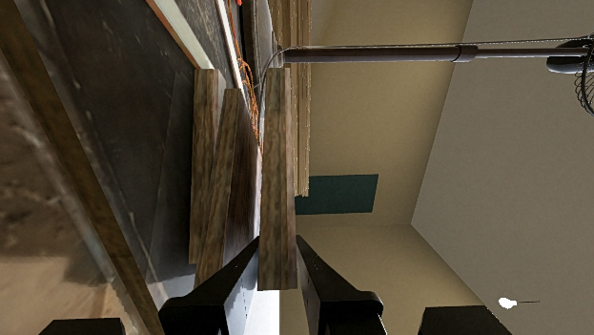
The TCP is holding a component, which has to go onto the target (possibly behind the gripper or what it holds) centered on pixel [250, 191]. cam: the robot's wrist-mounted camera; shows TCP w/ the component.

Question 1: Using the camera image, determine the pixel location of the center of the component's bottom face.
(270, 183)

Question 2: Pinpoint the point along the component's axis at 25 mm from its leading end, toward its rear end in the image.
(289, 182)

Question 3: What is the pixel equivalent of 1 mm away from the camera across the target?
0.1

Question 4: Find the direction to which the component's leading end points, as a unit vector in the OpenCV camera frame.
[-1.00, 0.01, -0.03]

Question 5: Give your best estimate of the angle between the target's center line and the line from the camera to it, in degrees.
78.8°

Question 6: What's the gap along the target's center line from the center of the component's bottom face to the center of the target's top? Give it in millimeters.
32.2 mm

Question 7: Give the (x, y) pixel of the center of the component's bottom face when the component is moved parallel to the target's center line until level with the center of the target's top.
(246, 183)

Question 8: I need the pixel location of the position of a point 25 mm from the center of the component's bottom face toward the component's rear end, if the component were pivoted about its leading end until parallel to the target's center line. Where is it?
(289, 182)

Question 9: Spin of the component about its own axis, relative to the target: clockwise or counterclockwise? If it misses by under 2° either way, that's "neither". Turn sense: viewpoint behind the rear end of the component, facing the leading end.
neither

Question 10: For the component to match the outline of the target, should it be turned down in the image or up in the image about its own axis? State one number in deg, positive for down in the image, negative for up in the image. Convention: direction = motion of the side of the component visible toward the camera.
-0.2

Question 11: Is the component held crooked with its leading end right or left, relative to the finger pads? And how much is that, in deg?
Left, 89.6°

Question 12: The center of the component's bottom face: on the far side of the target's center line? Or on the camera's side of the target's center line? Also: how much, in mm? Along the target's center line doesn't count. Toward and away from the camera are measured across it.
Can't tell exactly from this view: probably between 42.0 mm to the camera's side and 12.0 mm to the camera's side. I'd look again from closer, or from another side.
